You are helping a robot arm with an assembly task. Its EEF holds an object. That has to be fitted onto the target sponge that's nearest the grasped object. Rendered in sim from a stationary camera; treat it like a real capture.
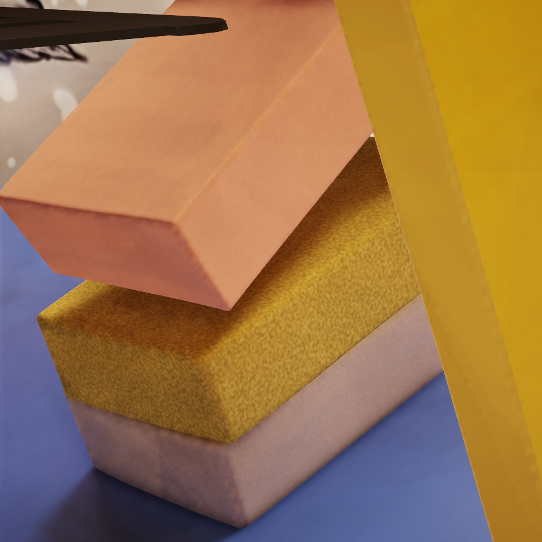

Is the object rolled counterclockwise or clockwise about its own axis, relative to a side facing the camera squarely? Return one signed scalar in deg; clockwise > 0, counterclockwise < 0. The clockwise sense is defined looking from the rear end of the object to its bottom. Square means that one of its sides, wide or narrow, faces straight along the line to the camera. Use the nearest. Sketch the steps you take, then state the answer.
Across its bottom, its midline runs from (134, 295) to (353, 37)
Square to the camera, that would run from (86, 260) to (413, 59)
So it's rolled about 33° counterclockwise
Answer: -33

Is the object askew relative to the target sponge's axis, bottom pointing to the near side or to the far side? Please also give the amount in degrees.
9 deg to the far side

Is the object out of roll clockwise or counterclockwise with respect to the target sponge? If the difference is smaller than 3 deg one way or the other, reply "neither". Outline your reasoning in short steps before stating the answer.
Across its bottom, its midline runs from (134, 295) to (353, 37)
Matched to the target sponge, that would run from (133, 295) to (354, 37)
So it's rolled about 0°
Answer: neither

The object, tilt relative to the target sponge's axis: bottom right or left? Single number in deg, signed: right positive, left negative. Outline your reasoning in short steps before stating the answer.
Bottom at (249, 160)
30 mm back along its center line: (194, 70)
If it were straight, that would be at (214, 54)
The difference has a component of 24.4 px left
At about 4.0 px/mm, that's 24.4 / 4.0 = 6.1 mm
Its rear end leans asin(6.1 / 30) = 12° that way, so its bottom points right
Answer: 12

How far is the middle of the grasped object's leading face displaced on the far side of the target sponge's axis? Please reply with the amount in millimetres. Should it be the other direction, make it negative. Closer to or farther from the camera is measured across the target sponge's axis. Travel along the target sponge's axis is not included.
-4.8

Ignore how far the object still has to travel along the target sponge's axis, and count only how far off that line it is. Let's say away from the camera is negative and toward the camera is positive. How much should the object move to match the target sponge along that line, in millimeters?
-4.8 mm

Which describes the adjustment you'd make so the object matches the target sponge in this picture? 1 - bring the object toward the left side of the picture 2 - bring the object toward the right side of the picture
1
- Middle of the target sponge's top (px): (256, 227)
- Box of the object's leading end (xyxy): [50, 35, 452, 312]
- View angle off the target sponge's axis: 67 deg
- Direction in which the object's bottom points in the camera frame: [0.44, 0.71, 0.56]
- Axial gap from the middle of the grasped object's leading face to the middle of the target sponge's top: 20.6 mm
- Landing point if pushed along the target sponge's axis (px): (272, 229)
